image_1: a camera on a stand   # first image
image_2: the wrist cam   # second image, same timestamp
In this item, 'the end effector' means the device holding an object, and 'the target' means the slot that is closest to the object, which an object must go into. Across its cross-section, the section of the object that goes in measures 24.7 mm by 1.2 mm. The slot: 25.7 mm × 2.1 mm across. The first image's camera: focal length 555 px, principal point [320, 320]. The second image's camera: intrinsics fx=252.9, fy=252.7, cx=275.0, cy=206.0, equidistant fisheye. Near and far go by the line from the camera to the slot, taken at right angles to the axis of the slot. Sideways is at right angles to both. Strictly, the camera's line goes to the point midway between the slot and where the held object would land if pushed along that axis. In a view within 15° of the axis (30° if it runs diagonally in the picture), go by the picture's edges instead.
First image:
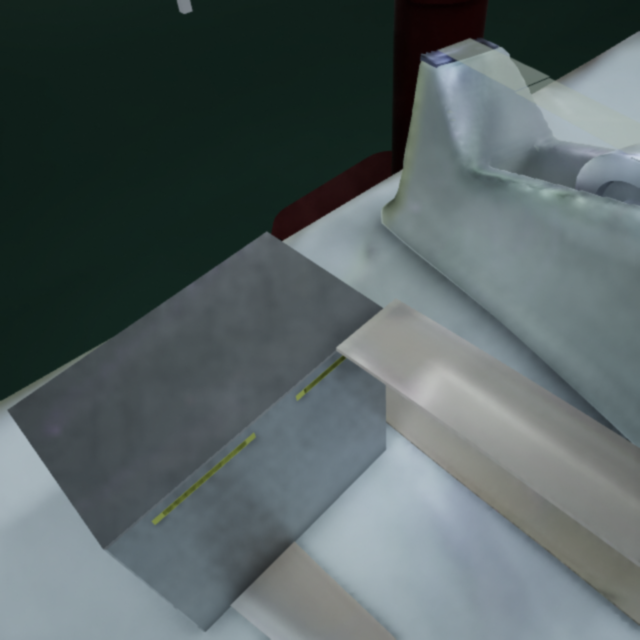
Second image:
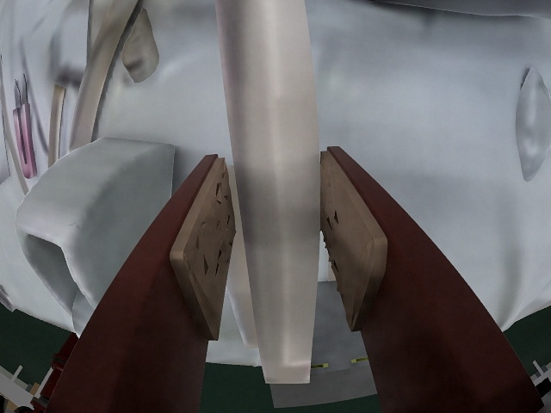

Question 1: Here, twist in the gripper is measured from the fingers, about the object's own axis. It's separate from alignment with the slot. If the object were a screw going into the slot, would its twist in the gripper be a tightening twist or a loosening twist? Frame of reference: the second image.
It would be a tightening twist of 6 degrees.
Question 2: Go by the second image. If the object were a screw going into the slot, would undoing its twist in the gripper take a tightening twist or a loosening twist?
It would take a loosening twist of 6 degrees.
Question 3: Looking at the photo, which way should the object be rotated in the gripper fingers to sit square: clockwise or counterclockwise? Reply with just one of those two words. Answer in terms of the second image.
counterclockwise
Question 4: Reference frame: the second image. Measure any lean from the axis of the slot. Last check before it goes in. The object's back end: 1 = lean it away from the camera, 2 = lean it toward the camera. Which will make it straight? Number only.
1
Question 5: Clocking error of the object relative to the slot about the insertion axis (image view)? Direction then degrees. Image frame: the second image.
CW 6 deg
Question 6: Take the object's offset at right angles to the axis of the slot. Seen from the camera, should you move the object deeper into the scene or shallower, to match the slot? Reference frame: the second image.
Deeper
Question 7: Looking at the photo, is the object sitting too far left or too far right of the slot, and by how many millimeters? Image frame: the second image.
Too far left, 9 mm
